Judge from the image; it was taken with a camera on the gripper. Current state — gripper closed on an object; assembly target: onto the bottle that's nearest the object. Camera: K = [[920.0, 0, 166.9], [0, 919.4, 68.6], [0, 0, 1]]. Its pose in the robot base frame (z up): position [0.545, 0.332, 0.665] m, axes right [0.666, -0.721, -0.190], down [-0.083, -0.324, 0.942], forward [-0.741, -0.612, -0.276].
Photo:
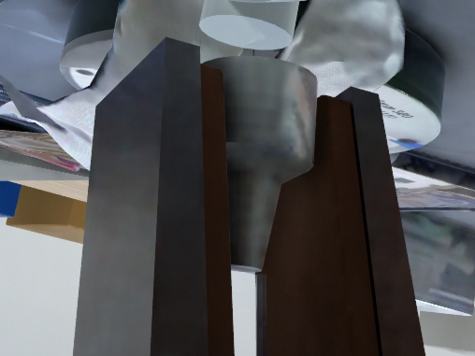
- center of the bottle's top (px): [245, 33]
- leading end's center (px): [255, 78]
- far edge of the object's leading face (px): [251, 98]
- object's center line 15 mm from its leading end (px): [244, 219]
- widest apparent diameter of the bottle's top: 94 px
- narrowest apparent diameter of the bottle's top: 31 px
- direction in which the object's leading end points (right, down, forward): [0.11, -0.93, 0.35]
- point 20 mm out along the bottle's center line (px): [210, 227]
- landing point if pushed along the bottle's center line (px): [260, 48]

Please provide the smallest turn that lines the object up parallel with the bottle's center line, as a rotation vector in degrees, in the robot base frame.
[-1, -6, 0]

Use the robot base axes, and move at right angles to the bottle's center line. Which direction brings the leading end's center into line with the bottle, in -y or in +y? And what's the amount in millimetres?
4.0 mm +y

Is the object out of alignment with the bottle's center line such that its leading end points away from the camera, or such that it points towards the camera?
away

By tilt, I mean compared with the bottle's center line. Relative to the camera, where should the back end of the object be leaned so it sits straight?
Away from the camera

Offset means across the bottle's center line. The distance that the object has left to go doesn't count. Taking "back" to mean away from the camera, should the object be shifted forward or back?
forward
